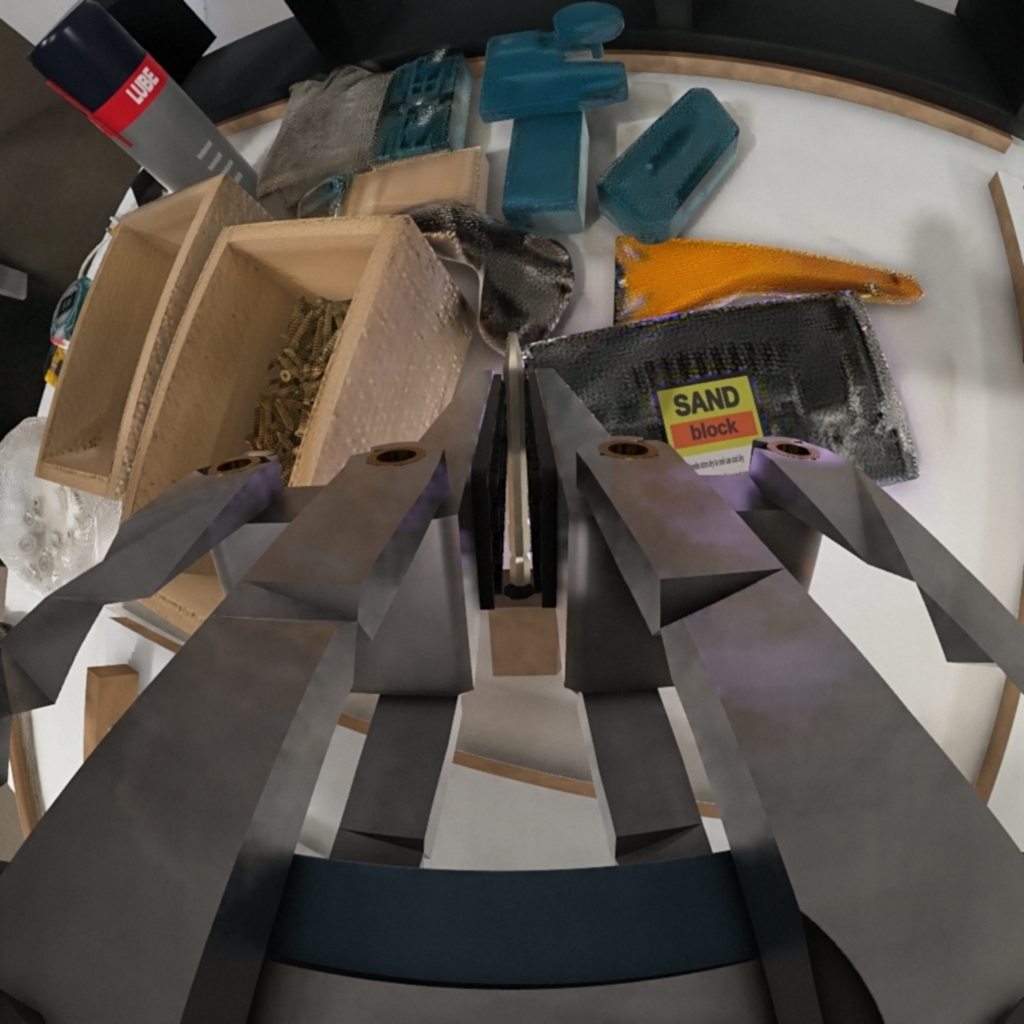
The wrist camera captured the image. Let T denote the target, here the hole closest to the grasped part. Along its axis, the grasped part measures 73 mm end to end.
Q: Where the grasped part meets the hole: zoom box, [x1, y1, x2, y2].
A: [440, 480, 590, 630]
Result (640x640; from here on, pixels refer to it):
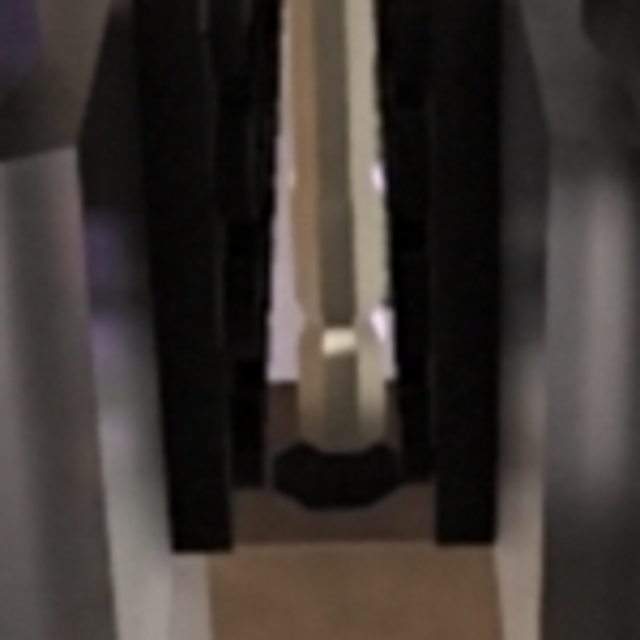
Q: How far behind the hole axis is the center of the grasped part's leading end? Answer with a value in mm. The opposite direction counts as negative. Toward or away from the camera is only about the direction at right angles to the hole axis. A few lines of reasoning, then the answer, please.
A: Leading end at (342, 425), hole at (337, 471)
Gap along the axis ≈ 2.1 mm
Pushed straight in, it lands at (343, 450)
Its miss has a component of 21.0 px away from the viewer
Scale that way ≈ 8.07 px/mm
Offset = 21.0 / 8.07 = 2.6 mm
=> 2.6
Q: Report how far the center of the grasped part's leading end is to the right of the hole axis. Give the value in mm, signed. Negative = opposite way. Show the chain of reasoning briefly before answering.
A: Leading end at (342, 425), hole at (337, 471)
Gap along the axis ≈ 2.1 mm
Pushed straight in, it lands at (343, 450)
Its miss has a component of 6.0 px to the right
Scale that way ≈ 14.24 px/mm
Offset = 6.0 / 14.24 = 0.4 mm
=> 0.4
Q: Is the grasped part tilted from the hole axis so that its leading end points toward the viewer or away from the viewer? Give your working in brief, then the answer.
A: If it were straight, the grasped part would be seen about 56° from end-on
It's seen about 52° from end-on
Its back end leans 56 - 52 = 4° toward the viewer, so its leading end points away from the viewer
=> Away
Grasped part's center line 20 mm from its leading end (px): (335, 184)
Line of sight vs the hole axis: 55 degrees
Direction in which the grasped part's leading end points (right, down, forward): [0.03, 0.86, 0.52]
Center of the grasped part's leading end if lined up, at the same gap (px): (337, 446)
